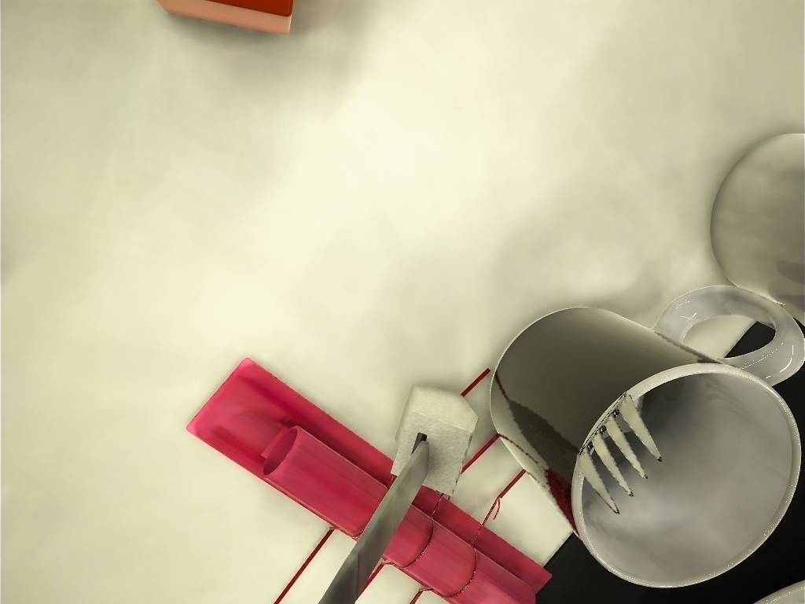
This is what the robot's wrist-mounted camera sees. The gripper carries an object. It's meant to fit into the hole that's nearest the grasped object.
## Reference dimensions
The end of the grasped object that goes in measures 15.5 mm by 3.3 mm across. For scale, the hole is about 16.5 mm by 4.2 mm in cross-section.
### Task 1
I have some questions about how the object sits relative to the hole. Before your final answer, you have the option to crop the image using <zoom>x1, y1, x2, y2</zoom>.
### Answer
<zoom>380, 420, 480, 520</zoom>
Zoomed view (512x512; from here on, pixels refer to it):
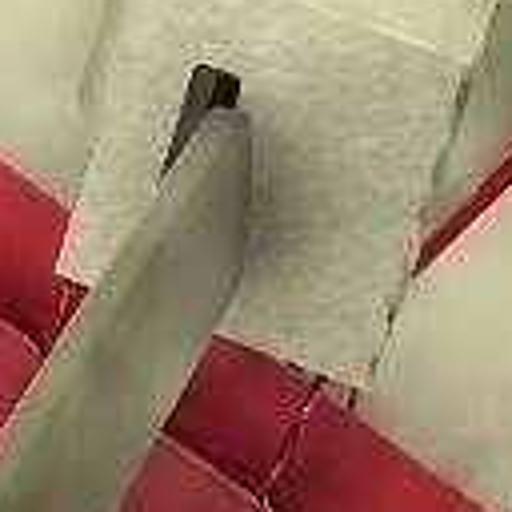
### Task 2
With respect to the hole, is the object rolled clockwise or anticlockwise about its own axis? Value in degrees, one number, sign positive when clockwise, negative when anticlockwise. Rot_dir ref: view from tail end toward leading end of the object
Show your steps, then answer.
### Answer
Across its leading end, its midline runs from x=212, y=185 to x=251, y=190
Matched to the hole, that would run from x=213, y=181 to x=250, y=194
So it's rolled about 14° anticlockwise
So: -14
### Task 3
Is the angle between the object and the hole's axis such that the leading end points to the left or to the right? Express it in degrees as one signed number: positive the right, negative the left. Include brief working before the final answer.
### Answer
Leading end at x=231, y=187
50 mm back along its center line: x=110, y=396
If it were straight, that would be at x=101, y=398
The difference has a component of 8.7 px to the right
At about 14.45 px/mm, that's 8.7 / 14.45 = 0.6 mm
Its tail end leans asin(0.6 / 50) = 1° that way, so its leading end points to the left
So: -1
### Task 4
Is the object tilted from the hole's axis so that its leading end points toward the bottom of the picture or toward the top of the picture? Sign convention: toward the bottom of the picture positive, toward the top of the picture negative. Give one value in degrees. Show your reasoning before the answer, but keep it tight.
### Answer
Leading end at x=231, y=187
50 mm back along its center line: x=110, y=396
If it were straight, that would be at x=101, y=398
The difference has a component of 1.9 px toward the top of the picture
At about 14.55 px/mm, that's 1.9 / 14.55 = 0.1 mm
Its tail end leans asin(0.1 / 50) = 0° that way
So: 0
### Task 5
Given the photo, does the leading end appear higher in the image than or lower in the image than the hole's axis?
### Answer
lower
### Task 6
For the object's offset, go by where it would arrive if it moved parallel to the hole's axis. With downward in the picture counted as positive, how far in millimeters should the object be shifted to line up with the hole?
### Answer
-1.7 mm
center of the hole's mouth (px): x=190, y=163
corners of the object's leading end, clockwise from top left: x=216, y=109, x=255, y=113, x=247, y=266, x=208, y=261
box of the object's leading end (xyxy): [208, 109, 255, 266]
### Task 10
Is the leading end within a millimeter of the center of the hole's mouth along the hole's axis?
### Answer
yes
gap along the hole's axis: 0.5 mm
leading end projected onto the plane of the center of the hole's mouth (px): x=232, y=186
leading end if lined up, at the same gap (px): x=189, y=164
